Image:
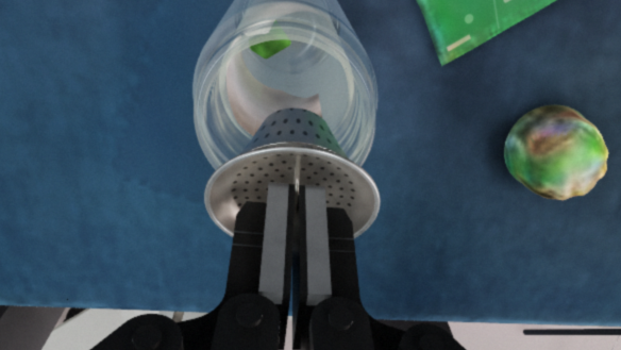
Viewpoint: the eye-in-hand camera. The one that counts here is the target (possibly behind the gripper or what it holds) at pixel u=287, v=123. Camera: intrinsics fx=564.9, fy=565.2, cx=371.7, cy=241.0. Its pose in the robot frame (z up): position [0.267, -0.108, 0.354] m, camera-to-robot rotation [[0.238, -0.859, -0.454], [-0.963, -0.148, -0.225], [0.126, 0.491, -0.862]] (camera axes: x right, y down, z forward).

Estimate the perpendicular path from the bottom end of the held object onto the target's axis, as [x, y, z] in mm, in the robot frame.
[-0.1, 2.5, 0.0]

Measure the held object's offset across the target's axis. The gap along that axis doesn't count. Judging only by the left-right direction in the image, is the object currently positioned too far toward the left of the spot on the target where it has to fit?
No

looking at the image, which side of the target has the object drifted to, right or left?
right

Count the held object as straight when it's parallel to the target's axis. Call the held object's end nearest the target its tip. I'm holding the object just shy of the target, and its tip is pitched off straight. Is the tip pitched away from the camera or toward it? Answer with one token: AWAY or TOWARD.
TOWARD

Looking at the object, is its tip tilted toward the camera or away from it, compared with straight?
toward

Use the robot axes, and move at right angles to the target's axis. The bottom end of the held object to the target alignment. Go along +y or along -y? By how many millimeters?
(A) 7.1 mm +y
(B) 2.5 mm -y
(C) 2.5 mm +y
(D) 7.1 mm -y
C

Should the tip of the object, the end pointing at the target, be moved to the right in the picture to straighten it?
No

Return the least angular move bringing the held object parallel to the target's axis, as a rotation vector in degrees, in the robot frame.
[-3, 27, 0]

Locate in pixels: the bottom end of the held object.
[295, 133]

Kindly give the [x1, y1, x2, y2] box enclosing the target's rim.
[204, 39, 366, 195]

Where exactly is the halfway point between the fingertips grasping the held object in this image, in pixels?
[293, 227]

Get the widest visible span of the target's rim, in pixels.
163 px

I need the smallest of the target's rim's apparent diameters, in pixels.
155 px

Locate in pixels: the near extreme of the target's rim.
[286, 39]

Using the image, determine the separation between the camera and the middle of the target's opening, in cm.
17.8 cm

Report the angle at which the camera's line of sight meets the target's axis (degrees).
18 degrees

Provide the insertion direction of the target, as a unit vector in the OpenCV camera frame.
[-0.13, -0.49, 0.86]

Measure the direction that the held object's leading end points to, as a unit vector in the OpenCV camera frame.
[-0.06, -0.84, 0.54]
